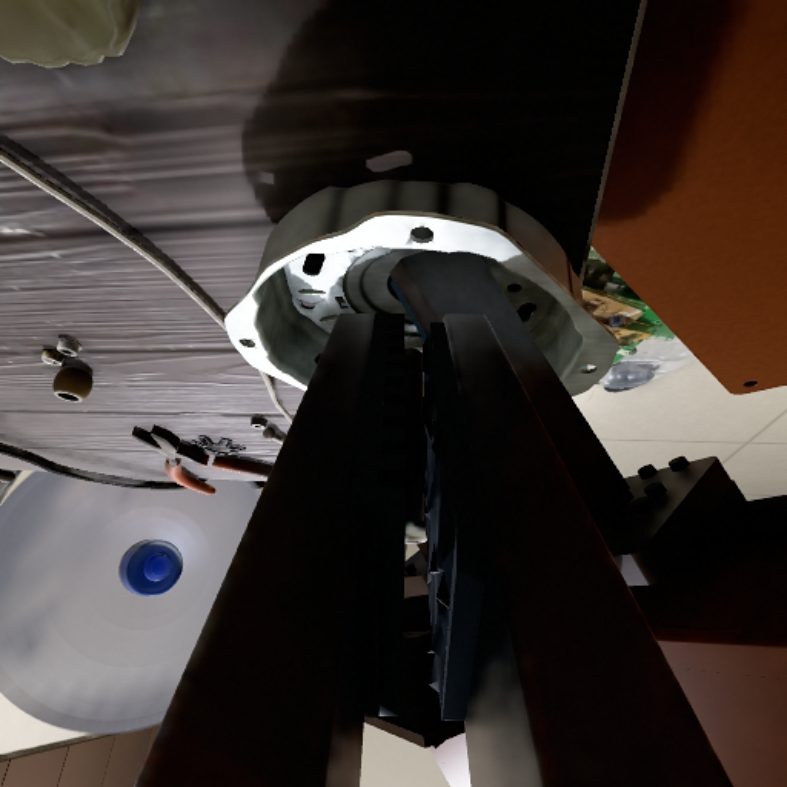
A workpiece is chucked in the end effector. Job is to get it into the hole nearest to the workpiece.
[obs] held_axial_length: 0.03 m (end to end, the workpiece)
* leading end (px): (410, 351)
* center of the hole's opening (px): (421, 235)
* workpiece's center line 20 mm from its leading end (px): (409, 472)
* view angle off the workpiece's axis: 65°
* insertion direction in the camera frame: [0.09, -0.90, 0.42]
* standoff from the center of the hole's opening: 26 mm
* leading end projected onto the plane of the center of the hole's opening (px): (421, 227)
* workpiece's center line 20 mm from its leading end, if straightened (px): (399, 468)
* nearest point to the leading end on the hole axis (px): (410, 357)
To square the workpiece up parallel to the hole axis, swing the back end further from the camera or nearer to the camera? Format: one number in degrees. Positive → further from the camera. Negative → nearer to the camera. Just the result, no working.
-5
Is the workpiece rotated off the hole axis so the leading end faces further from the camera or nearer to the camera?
nearer
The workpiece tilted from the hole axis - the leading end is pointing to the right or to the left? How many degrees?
left, 5°
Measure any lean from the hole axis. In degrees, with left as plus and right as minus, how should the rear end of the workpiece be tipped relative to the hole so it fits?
+5°
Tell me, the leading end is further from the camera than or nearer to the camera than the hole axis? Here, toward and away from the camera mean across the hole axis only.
nearer
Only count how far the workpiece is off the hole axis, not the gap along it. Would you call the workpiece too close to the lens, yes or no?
Yes
